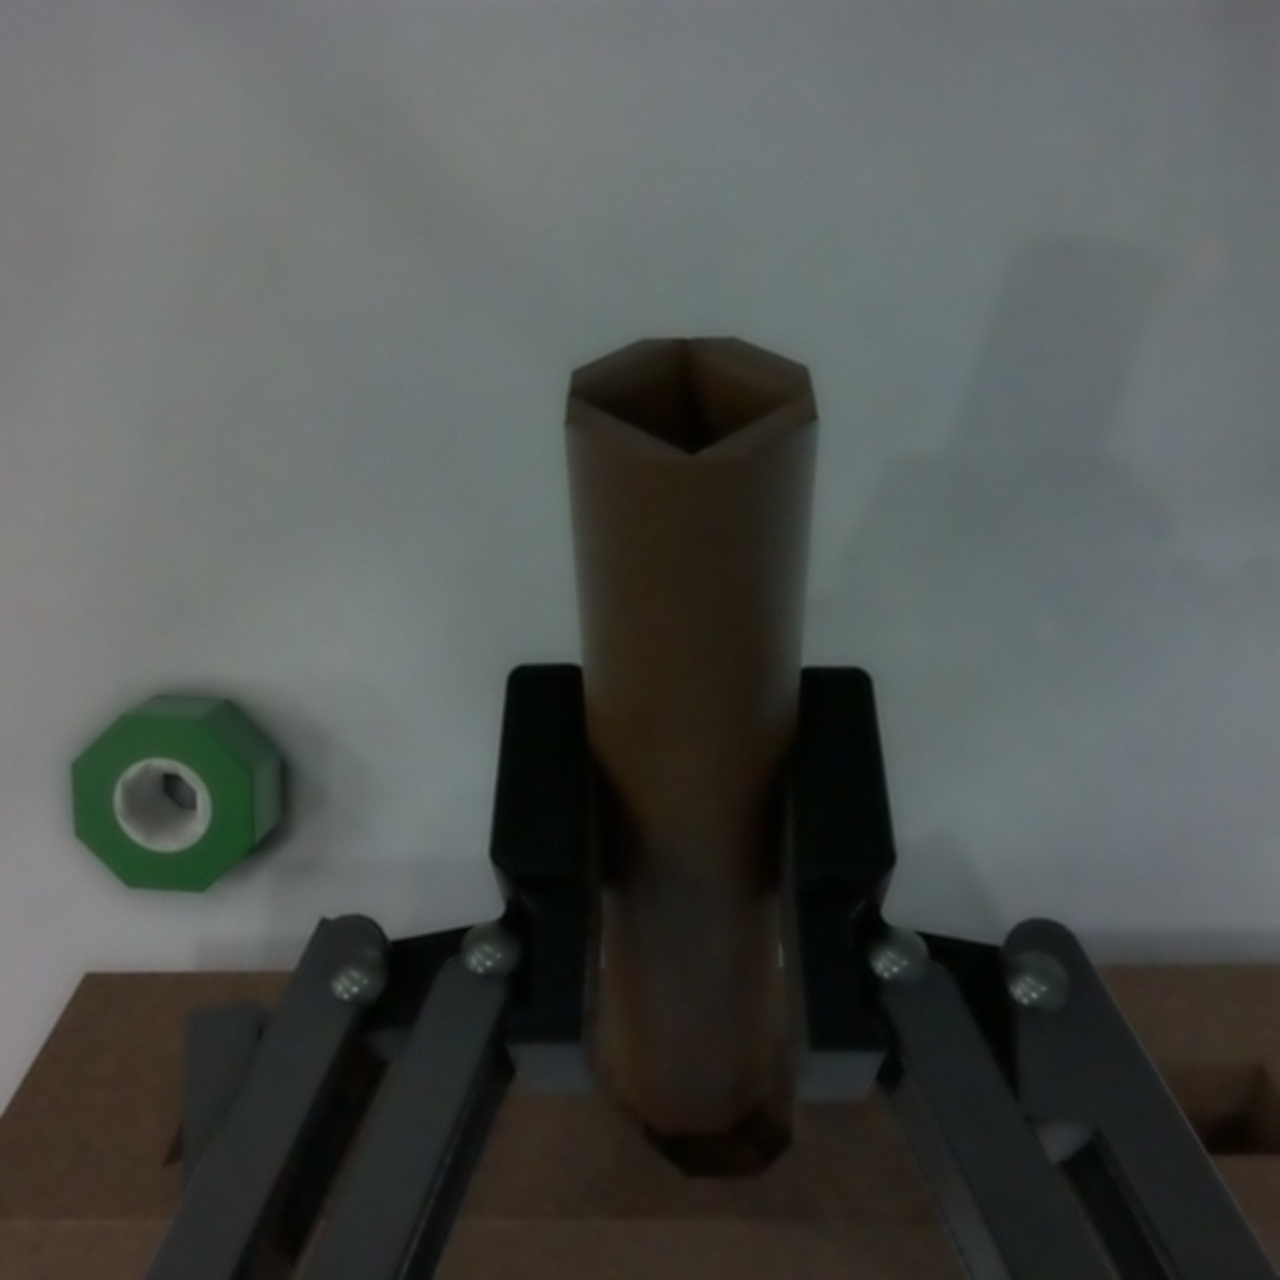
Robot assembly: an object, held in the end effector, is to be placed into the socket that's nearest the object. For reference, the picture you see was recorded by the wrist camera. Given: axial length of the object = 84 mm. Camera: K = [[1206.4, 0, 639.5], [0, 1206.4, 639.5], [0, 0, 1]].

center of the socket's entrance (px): (719, 1109)
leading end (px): (691, 1062)
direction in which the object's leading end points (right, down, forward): [0.03, 0.77, 0.64]
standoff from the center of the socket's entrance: 0.0054 m
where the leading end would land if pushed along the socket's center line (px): (691, 1096)
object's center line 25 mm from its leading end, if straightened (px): (688, 890)
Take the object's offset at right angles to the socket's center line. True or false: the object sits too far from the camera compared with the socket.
True
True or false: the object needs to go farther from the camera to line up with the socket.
False
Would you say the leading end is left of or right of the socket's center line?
left
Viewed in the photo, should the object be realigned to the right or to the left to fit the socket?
Right
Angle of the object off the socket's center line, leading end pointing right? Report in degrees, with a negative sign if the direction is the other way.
-1
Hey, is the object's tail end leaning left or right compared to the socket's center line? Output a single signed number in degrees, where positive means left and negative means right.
-1
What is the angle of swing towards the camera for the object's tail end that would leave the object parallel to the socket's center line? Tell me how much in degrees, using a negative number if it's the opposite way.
-11
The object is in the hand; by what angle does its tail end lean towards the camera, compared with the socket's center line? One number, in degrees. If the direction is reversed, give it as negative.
11
